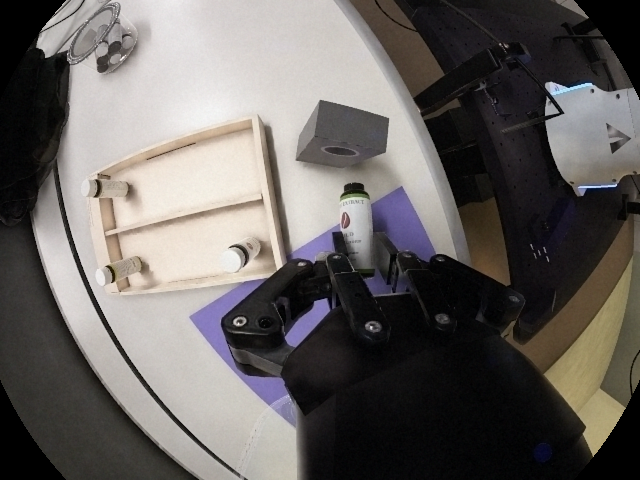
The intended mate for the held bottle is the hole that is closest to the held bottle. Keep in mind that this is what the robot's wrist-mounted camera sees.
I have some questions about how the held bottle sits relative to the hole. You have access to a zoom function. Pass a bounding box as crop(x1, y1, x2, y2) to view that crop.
crop(240, 70, 450, 280)
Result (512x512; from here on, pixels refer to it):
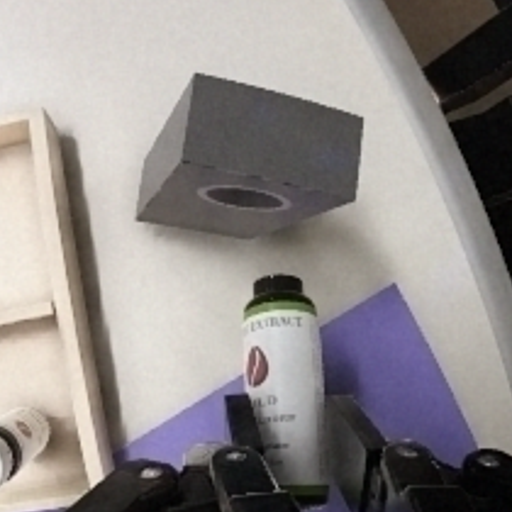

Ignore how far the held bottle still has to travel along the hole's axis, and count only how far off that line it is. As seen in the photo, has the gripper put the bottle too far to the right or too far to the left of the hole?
It has put it too far to the right.

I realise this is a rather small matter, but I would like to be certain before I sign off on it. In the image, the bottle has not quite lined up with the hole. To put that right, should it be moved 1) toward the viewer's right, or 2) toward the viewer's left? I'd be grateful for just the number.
2

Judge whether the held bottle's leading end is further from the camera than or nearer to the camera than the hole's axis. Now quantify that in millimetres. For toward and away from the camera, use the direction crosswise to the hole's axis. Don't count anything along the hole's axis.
Unclear from this view: somewhere between 22 mm nearer and 7 mm nearer. A closer look or another angle would help.

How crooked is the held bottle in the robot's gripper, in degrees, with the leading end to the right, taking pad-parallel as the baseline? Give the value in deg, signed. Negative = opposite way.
1

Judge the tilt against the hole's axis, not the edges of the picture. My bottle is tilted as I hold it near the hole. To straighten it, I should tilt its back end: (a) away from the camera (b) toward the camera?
a

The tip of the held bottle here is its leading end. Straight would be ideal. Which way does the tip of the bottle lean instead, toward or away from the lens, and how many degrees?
Away from the lens, 19°

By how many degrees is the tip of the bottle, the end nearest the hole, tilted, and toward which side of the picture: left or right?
10° to the left
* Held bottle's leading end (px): (277, 284)
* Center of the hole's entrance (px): (244, 198)
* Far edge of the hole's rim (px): (244, 207)
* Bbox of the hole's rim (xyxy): [205, 188, 282, 208]
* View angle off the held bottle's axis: 66°

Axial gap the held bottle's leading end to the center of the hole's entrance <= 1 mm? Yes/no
No
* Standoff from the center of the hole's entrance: 29 mm
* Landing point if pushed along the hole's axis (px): (289, 197)
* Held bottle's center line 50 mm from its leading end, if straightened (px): (255, 439)
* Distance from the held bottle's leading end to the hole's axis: 18 mm
